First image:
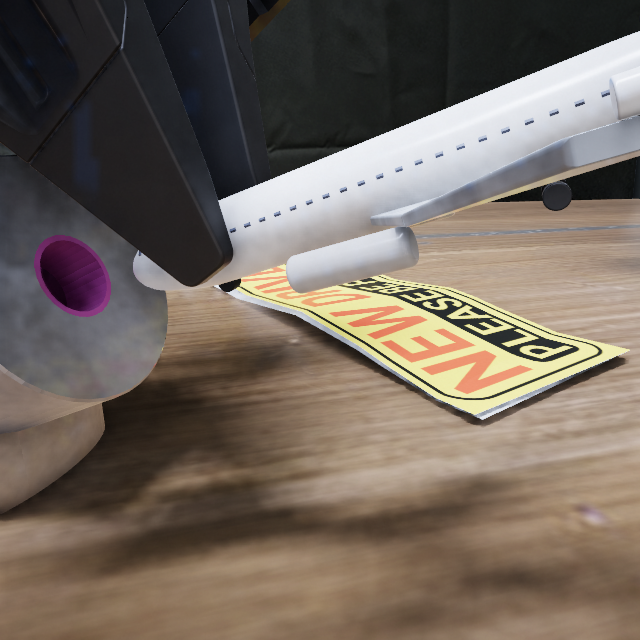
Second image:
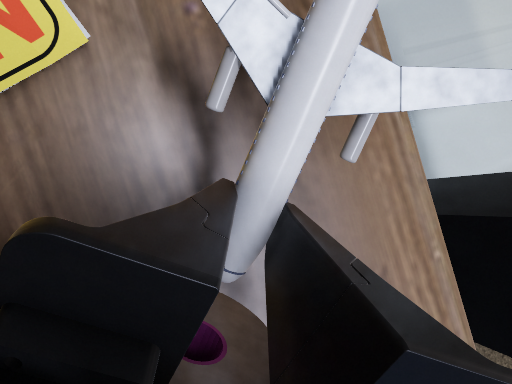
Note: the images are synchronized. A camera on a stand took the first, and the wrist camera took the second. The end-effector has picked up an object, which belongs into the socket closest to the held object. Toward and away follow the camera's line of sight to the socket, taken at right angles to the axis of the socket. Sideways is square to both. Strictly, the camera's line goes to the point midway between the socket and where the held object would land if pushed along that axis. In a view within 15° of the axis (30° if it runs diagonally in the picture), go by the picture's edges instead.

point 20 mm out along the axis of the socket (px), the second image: (217, 287)
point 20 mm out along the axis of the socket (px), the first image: (135, 244)
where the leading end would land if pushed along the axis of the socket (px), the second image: (201, 328)
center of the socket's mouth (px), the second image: (195, 339)
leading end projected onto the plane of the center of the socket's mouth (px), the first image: (81, 300)
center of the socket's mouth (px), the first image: (75, 275)
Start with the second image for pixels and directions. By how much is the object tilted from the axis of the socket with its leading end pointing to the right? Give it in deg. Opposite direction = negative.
-1
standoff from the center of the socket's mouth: 18.7 mm
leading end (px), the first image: (138, 272)
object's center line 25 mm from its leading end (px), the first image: (230, 241)
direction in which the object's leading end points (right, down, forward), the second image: [-0.38, 0.89, 0.24]
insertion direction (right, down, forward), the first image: [-0.86, 0.31, 0.41]
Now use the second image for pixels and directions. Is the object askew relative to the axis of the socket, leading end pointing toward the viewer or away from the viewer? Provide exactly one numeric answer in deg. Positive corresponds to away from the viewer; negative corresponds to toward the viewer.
-6
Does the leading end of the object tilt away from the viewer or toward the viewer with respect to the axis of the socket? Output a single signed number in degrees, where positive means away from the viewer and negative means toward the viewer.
-6
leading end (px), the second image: (221, 281)
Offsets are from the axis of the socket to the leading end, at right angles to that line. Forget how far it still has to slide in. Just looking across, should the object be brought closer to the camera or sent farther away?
closer
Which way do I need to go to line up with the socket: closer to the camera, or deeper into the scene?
Closer to the camera.
